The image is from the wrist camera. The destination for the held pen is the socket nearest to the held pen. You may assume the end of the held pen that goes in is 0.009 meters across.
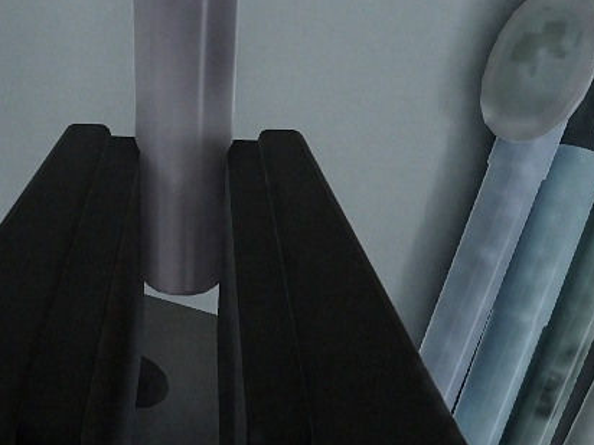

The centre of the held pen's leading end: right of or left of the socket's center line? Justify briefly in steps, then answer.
Leading end at (182, 279), socket at (123, 376)
Gap along the axis ≈ 13.2 mm
Pushed straight in, it lands at (145, 382)
Its miss has a component of 22.6 px right
Scale that way ≈ 9.37 px/mm
Offset = 22.6 / 9.37 = 2.4 mm
Final answer: Right
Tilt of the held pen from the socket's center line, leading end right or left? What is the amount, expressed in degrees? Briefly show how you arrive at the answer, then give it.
Leading end at (182, 279)
20 mm back along its center line: (184, 77)
If it were straight, that would be at (249, 89)
The difference has a component of 65.2 px left
At about 11.31 px/mm, that's 65.2 / 11.31 = 5.8 mm
Its back end leans asin(5.8 / 20) = 17° that way, so its leading end points right
Final answer: Right, 17 degrees
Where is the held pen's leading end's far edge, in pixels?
(187, 260)
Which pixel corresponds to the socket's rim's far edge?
(132, 351)
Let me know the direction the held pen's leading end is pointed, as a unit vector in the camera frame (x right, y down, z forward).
[-0.02, 0.91, 0.42]
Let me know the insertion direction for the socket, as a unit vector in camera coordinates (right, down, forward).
[-0.31, 0.86, 0.42]
